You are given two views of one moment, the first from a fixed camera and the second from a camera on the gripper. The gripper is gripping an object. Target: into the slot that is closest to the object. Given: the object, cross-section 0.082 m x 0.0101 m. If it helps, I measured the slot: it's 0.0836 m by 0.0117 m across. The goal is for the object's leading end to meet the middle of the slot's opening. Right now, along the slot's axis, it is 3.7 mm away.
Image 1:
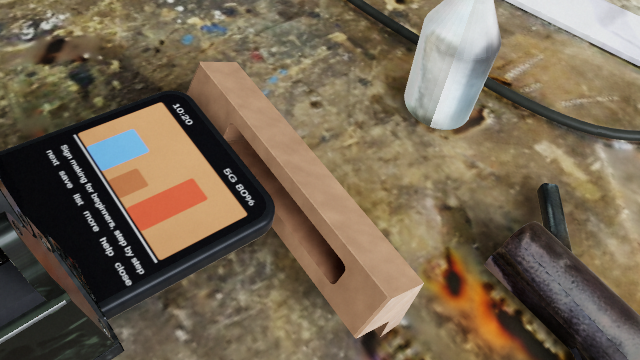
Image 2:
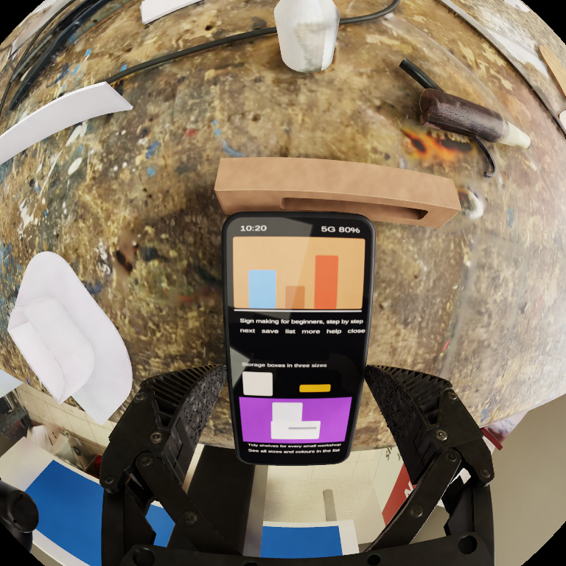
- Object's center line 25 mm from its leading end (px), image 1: (177, 174)
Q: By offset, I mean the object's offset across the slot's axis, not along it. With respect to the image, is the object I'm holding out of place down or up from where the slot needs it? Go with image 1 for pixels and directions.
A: up
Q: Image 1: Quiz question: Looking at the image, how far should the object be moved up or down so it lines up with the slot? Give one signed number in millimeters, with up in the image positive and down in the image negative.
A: -23.0 mm
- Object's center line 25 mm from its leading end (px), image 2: (299, 259)
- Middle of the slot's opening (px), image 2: (358, 207)
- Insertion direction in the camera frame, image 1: [0.67, -0.13, 0.73]
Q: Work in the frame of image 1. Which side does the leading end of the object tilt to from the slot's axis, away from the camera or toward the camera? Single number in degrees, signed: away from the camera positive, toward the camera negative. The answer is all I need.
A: -17
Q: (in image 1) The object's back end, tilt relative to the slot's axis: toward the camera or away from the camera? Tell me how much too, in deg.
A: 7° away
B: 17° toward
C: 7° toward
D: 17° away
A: D
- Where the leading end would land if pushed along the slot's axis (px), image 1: (236, 149)
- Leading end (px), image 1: (230, 150)
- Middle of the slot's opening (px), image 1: (279, 198)
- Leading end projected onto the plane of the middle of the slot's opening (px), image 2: (299, 206)
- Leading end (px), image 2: (299, 211)
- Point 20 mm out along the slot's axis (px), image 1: (240, 206)
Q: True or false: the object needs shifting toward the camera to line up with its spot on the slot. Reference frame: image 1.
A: True
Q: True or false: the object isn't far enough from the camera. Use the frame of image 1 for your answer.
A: False
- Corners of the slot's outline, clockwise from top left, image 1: (231, 120), (347, 267), (333, 286), (221, 140)
